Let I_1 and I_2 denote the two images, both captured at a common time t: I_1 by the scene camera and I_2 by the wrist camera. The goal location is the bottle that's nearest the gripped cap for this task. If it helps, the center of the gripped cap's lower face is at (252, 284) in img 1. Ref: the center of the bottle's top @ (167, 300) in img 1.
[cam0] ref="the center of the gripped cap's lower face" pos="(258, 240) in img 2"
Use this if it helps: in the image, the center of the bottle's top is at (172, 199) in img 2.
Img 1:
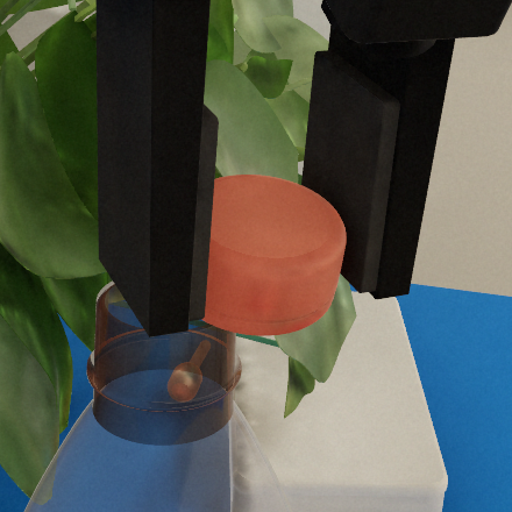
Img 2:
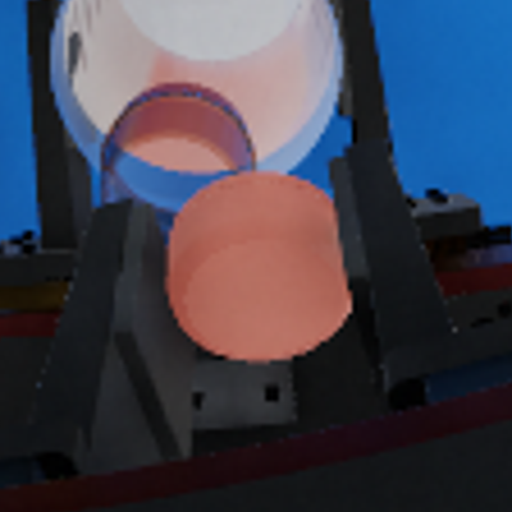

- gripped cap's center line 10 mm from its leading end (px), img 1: (259, 238)
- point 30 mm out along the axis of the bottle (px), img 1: (173, 146)
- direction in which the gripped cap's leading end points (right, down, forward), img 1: [-0.17, 0.84, 0.52]
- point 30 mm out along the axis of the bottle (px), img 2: (159, 289)
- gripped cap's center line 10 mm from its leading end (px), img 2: (261, 279)
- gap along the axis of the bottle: 6 mm
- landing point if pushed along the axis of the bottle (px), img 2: (258, 225)
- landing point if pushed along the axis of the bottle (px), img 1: (250, 311)
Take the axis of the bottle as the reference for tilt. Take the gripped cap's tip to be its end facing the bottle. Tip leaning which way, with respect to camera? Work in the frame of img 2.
Toward the camera.
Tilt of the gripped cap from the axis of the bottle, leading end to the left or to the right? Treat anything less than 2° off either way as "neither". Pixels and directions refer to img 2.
left
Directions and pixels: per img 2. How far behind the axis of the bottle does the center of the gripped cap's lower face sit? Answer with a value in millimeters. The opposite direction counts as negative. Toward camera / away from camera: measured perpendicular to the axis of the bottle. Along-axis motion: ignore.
+4
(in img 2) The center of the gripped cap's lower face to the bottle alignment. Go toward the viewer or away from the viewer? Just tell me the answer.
toward
